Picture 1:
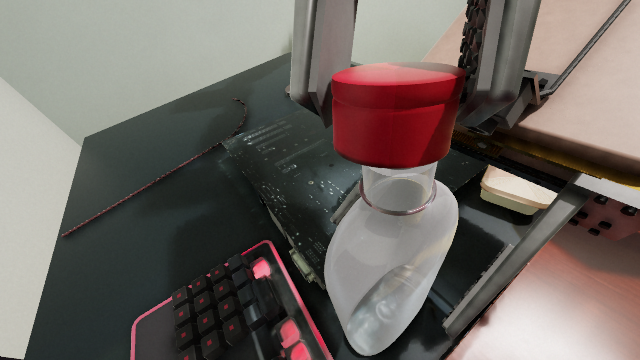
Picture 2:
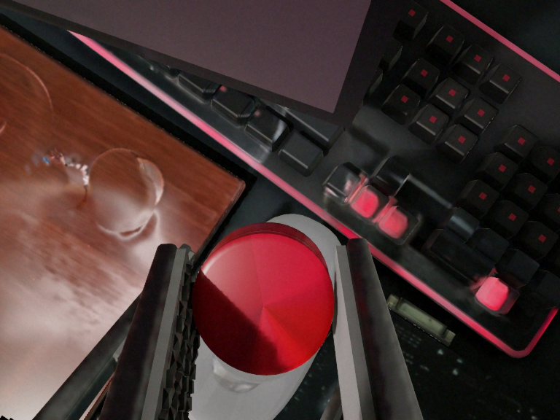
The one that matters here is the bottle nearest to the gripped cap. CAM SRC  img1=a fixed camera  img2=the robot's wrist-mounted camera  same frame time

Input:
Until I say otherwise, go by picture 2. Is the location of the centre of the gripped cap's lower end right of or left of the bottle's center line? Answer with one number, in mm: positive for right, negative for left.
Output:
2
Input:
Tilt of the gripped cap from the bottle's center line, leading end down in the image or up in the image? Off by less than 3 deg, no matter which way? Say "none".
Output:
Up
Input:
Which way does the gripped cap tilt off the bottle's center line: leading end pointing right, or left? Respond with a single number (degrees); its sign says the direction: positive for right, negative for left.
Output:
1.4
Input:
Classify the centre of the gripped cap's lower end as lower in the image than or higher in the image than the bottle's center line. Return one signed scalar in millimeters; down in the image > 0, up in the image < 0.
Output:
-11
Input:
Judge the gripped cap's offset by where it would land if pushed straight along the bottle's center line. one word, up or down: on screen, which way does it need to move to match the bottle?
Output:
down
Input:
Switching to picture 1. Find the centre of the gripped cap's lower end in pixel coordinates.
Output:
(387, 140)
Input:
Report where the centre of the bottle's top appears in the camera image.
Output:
(398, 150)
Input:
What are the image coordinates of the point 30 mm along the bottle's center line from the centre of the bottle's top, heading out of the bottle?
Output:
(403, 56)
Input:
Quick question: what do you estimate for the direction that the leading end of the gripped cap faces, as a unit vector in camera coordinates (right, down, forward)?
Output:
[0.08, 0.84, 0.54]
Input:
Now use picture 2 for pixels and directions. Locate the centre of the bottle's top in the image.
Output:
(259, 332)
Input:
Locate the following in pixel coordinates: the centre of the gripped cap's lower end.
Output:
(266, 286)
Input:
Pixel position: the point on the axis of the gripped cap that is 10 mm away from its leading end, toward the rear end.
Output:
(264, 296)
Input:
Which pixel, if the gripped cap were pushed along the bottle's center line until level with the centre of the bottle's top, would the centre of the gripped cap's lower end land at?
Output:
(266, 287)
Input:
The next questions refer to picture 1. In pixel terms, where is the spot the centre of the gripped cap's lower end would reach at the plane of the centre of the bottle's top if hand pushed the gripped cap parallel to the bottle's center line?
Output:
(386, 172)
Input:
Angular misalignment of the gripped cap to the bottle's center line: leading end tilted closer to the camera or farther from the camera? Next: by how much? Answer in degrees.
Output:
13.3 deg closer
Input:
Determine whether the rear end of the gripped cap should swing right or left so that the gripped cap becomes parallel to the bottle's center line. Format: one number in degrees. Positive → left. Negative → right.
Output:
3.2
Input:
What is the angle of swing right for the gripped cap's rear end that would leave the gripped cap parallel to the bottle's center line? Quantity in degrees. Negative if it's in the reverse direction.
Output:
-3.2
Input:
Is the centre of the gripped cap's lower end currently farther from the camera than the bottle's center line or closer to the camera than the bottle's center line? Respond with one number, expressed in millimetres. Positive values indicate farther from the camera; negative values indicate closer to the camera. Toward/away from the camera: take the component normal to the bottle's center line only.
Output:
-11
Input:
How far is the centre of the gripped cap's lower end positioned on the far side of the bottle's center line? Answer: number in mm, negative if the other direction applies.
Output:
-11
